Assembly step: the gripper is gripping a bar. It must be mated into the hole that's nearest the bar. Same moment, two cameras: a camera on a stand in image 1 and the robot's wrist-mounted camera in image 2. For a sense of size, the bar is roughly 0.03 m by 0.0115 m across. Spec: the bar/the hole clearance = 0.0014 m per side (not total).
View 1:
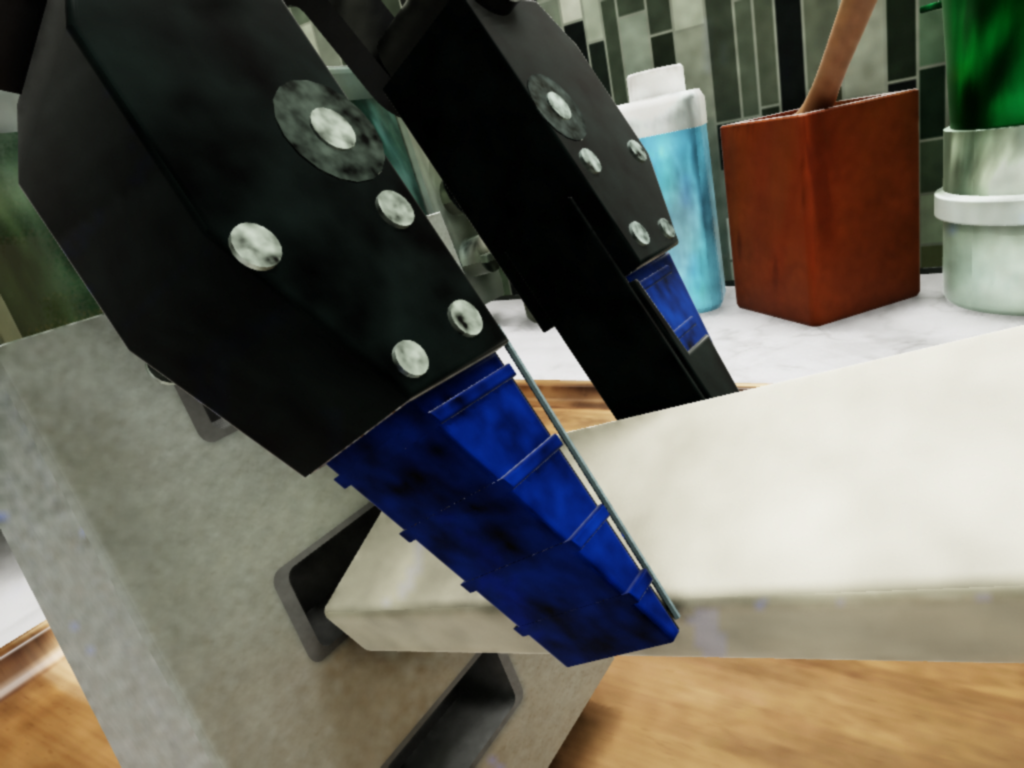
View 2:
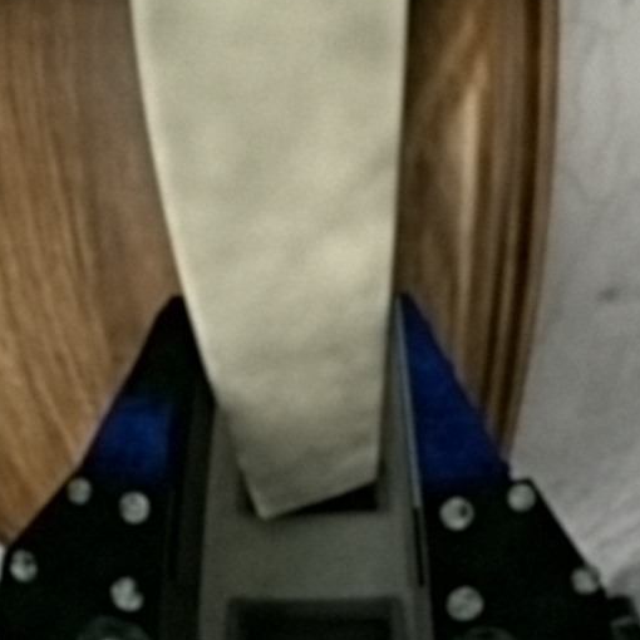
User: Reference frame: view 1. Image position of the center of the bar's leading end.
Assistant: (386, 554)
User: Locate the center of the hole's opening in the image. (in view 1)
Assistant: (375, 553)
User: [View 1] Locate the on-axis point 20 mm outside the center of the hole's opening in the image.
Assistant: (460, 550)
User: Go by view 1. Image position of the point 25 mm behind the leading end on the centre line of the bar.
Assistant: (492, 541)
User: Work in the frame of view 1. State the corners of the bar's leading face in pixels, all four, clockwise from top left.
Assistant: (404, 466), (443, 506), (366, 654), (316, 613)
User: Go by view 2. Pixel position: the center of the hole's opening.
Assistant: (312, 488)
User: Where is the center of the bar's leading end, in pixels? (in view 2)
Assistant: (312, 482)
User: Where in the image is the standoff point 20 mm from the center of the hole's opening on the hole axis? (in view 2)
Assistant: (306, 445)
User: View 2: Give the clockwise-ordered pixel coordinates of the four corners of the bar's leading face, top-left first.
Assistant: (247, 482), (358, 445), (377, 480), (262, 521)
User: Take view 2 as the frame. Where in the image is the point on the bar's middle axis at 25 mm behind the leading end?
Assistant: (305, 431)
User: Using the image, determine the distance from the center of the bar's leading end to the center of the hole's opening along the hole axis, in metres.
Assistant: 0.0028
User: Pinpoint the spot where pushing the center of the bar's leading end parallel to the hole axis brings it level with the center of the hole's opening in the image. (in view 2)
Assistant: (313, 488)
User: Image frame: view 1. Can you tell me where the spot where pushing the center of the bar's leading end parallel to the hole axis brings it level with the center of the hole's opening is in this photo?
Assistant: (375, 554)
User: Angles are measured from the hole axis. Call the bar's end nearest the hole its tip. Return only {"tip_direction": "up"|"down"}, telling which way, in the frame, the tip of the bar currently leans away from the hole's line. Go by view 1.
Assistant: {"tip_direction": "down"}
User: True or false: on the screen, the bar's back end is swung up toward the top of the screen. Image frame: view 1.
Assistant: True
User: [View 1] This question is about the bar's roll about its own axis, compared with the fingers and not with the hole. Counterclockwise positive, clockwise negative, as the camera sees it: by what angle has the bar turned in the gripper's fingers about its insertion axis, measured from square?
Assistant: 22.3°
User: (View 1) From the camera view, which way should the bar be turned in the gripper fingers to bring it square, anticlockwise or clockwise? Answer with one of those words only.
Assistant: clockwise
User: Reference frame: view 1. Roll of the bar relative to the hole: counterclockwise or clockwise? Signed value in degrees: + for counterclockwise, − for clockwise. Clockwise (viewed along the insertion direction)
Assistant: 21.1
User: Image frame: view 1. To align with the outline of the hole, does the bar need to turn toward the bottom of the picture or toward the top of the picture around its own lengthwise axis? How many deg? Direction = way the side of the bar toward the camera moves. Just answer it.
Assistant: 21.1° up
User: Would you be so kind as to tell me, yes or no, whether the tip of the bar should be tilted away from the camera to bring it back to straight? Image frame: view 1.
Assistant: No
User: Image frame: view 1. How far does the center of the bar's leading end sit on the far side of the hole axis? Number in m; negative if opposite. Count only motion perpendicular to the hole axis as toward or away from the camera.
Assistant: 0.0000
